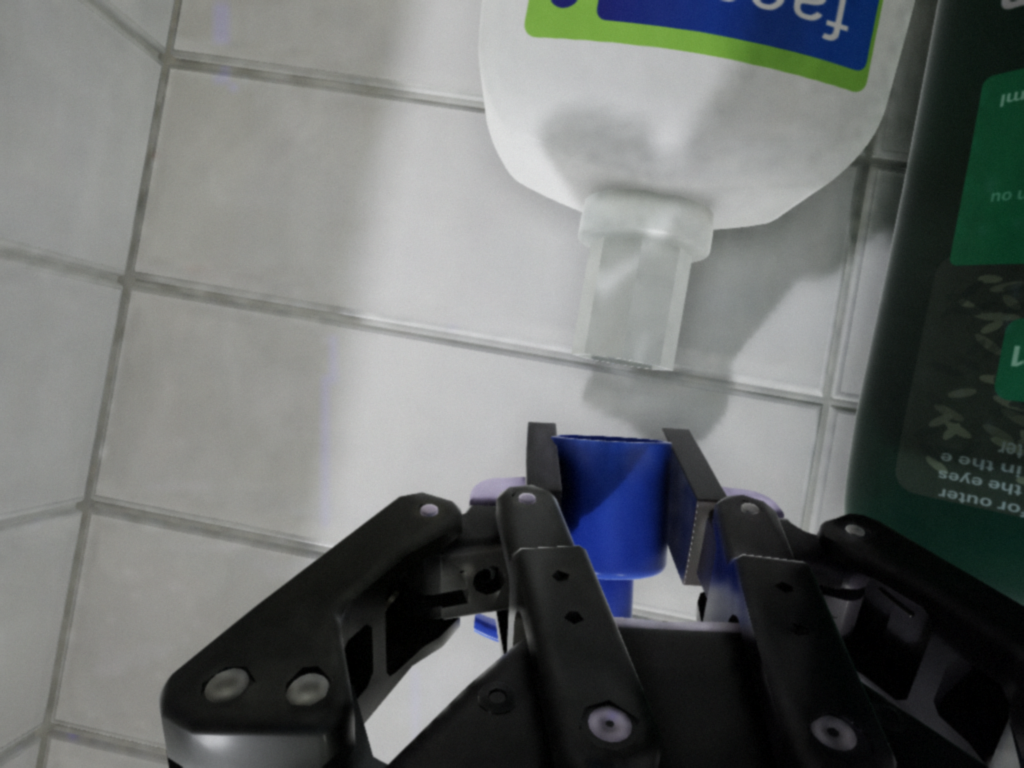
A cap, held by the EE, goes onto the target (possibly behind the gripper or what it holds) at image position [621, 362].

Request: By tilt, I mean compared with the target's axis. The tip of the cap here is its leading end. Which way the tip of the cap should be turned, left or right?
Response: It should be turned to the right.
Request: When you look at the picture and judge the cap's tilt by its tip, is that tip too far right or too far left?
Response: The tip is too far left.
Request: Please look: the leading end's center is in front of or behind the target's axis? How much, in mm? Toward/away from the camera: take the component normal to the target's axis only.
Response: Unclear from this view: somewhere between 5 mm in front and 11 mm behind. A closer look or another angle would help.
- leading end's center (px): (610, 438)
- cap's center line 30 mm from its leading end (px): (605, 561)
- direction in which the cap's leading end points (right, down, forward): [0.05, -1.00, 0.03]
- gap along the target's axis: 19 mm
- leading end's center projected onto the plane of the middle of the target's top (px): (623, 362)
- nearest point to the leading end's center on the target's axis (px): (608, 437)
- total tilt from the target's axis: 7°
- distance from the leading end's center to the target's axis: 1 mm
